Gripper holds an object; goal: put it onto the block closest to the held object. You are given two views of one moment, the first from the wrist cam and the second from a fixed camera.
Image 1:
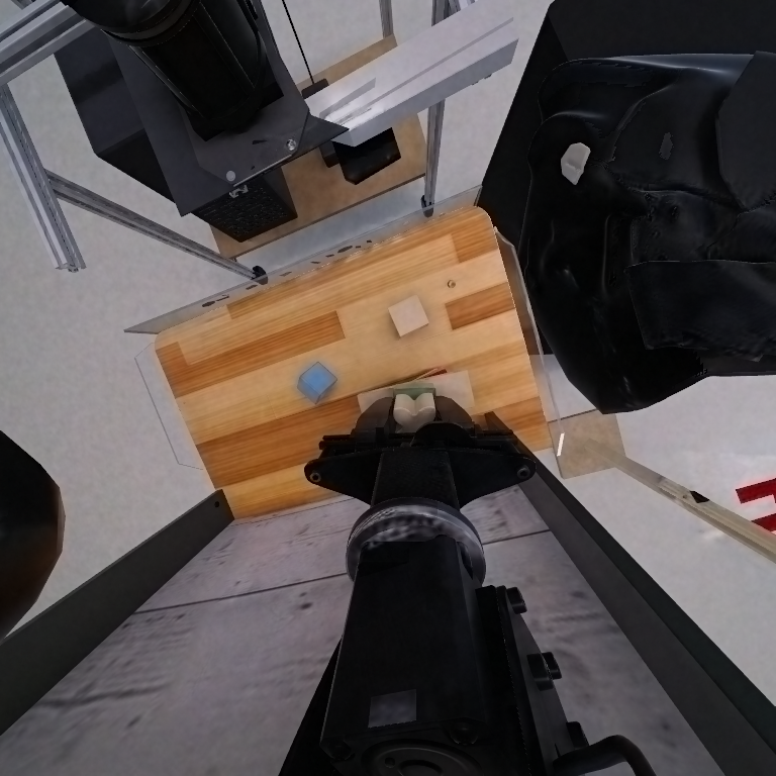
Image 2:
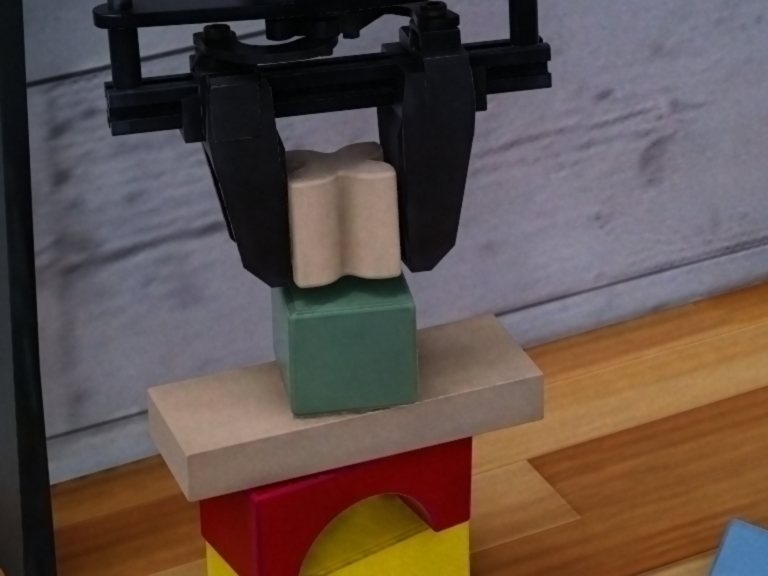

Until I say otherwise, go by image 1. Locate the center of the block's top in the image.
[415, 409]
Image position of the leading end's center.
[414, 410]
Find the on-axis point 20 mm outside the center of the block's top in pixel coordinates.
[414, 416]
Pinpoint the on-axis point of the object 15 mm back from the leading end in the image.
[414, 419]
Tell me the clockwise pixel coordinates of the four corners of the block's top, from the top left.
[393, 388], [436, 387], [437, 429], [394, 430]
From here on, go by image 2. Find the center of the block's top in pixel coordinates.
[340, 274]
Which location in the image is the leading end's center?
[341, 265]
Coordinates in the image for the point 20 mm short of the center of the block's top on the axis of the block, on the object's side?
[339, 198]
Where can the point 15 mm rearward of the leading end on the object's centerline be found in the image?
[337, 203]
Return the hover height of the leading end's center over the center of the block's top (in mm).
2.4
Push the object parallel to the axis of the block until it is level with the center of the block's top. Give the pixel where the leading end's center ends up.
[342, 274]
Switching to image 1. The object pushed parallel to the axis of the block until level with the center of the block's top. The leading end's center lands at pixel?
[414, 409]
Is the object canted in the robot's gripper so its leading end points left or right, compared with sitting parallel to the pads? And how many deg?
0 degrees
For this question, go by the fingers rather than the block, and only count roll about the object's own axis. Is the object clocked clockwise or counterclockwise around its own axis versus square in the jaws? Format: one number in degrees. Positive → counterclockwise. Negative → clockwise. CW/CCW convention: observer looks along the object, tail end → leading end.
-1
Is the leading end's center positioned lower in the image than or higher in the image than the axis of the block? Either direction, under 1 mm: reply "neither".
neither
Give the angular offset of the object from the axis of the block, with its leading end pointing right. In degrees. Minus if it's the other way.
-1
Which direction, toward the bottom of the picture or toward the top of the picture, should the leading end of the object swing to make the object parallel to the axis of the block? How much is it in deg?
10 degrees down
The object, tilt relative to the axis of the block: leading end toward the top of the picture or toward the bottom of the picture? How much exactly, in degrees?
10 degrees up
